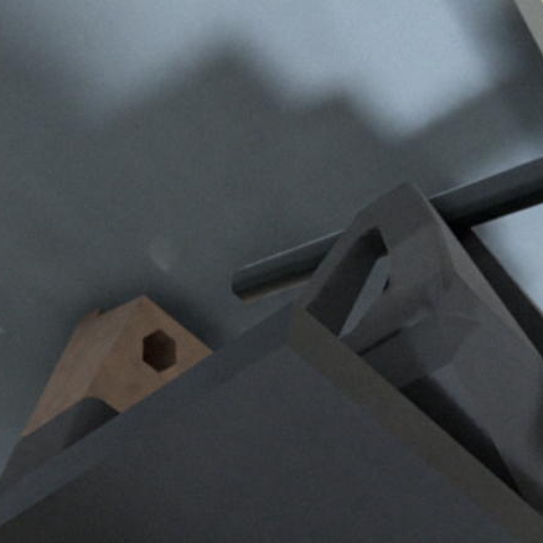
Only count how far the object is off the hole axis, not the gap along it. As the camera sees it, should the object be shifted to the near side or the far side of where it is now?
the near side

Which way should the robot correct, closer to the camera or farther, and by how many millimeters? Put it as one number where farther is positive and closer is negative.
-3.2 mm

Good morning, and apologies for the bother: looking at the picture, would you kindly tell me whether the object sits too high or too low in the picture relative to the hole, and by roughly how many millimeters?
Too high, by 6.7 mm

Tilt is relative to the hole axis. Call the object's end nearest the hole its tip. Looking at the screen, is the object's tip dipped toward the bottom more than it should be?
No

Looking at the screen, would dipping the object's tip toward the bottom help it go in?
Yes

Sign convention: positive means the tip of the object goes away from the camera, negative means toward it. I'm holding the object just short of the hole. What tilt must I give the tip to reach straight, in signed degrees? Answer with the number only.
-4.3
